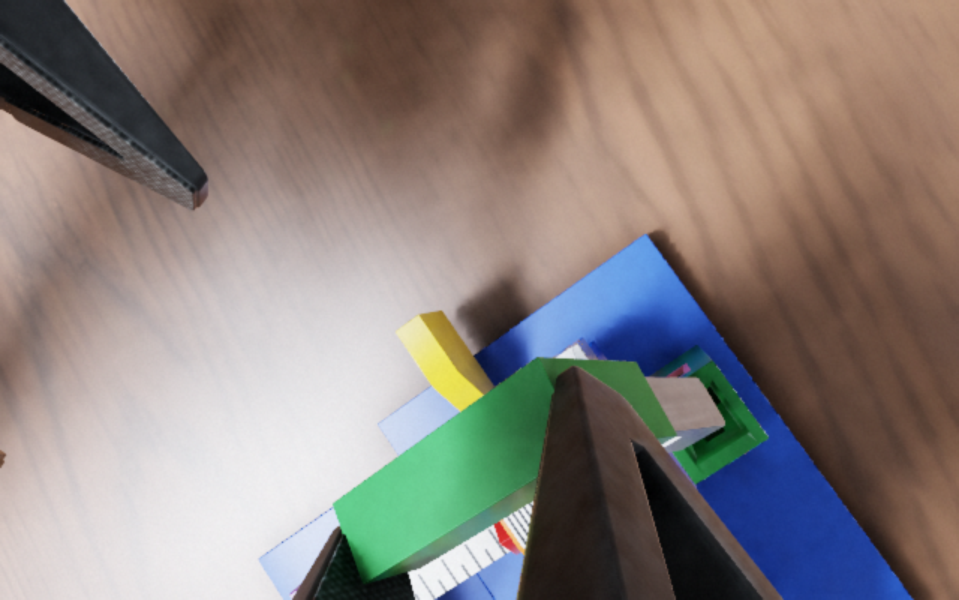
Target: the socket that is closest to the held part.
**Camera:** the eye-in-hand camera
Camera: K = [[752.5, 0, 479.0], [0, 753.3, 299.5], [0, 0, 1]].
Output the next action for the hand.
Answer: Tilt the held part's rear end 26 degrees right and 6 degrees down in the image, pivoting on its leading end. Turn it 2 degrees counterclockwise, as seen from its rear end. Move the held part 2.4 mm right and 4.1 mm down in the image. Then slide it straight in.
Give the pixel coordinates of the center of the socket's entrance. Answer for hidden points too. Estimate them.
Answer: [703, 423]
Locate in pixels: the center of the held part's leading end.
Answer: [697, 413]
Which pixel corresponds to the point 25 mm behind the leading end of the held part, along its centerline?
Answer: [659, 416]
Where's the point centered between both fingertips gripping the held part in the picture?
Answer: [468, 467]
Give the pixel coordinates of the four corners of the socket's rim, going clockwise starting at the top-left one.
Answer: [661, 414], [711, 382], [747, 431], [696, 463]
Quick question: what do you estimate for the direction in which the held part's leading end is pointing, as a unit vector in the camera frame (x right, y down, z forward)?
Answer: [0.60, 0.09, 0.80]
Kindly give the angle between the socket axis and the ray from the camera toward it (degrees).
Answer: 12
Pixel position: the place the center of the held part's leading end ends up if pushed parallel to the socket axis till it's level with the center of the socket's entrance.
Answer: [695, 407]
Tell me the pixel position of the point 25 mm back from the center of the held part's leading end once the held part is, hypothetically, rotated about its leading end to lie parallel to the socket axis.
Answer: [706, 432]
